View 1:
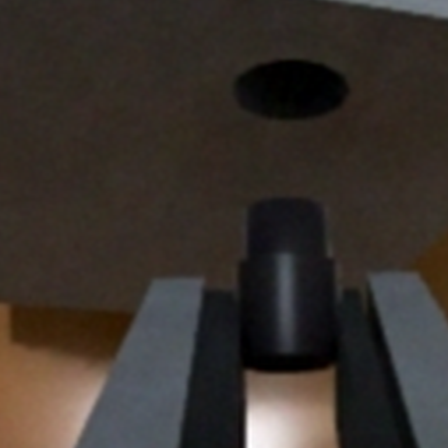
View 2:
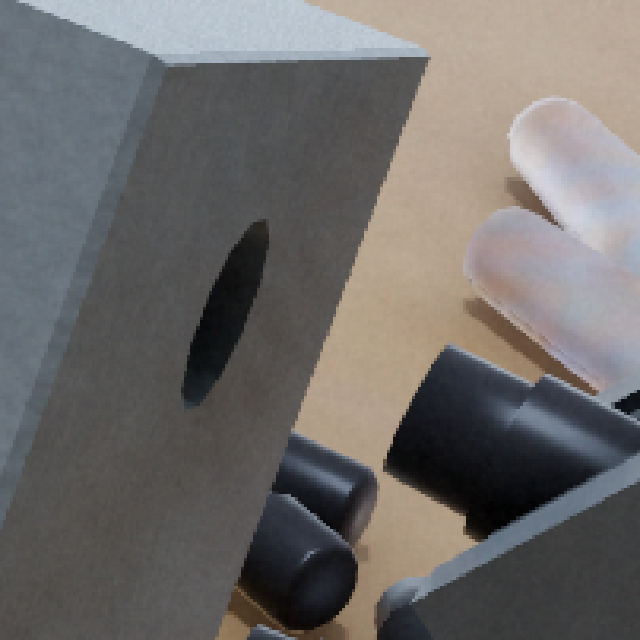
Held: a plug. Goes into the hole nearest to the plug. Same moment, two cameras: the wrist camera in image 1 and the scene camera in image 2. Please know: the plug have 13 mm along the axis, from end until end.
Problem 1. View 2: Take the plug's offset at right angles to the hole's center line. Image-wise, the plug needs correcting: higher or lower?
Higher
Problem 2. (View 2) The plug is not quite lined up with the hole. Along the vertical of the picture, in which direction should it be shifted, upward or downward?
Upward
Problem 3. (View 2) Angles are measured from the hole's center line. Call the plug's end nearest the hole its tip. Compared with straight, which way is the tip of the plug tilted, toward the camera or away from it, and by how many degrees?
Toward the camera, 3°
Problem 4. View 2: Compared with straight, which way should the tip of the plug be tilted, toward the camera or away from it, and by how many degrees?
Away from the camera, 3°
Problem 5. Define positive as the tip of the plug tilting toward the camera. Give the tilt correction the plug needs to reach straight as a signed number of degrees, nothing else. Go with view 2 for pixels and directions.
-3
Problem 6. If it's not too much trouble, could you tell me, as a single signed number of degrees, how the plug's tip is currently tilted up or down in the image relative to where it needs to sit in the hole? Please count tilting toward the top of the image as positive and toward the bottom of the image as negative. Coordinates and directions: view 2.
+5°
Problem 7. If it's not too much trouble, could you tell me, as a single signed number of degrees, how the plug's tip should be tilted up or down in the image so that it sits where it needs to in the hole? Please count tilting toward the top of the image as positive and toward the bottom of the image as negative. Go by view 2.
-5°
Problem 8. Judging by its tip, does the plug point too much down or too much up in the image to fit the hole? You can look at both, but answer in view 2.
up
